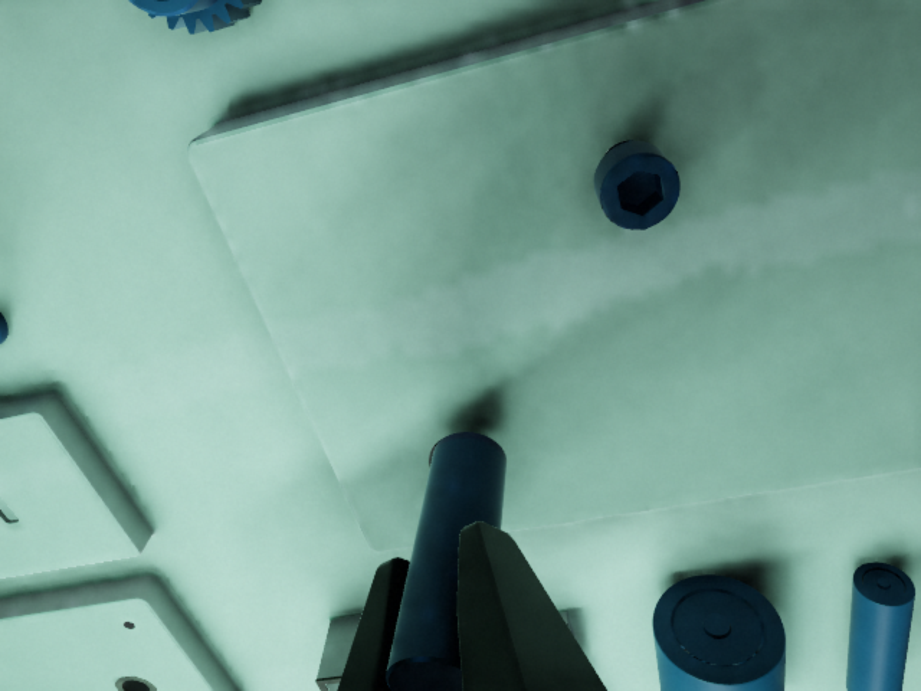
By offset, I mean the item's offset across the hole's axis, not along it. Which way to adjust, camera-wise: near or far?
Far.
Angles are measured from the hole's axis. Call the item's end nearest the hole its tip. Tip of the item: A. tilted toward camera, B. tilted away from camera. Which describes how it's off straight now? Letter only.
A
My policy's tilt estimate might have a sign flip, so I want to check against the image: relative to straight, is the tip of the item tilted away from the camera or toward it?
The tip is tilted toward the camera.
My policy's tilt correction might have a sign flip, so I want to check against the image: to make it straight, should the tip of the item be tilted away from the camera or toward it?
The tip should be tilted away from the camera.
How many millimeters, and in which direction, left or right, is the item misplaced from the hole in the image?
0.8 mm, right
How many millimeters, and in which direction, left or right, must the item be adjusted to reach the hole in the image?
0.8 mm, left
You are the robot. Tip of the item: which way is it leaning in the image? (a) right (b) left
a
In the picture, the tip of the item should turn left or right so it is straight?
left
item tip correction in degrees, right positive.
-4
